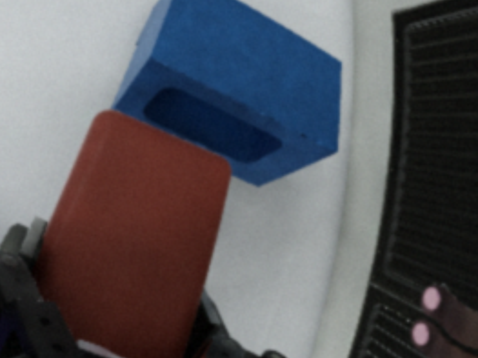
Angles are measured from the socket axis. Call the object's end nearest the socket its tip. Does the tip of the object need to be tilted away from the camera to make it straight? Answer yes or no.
no
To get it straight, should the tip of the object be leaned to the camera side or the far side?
Lean it 2° to the camera side.
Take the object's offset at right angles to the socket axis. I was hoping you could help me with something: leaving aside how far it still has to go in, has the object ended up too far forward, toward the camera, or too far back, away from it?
forward
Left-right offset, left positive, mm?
21.6 mm
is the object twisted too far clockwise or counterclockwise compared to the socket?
counterclockwise
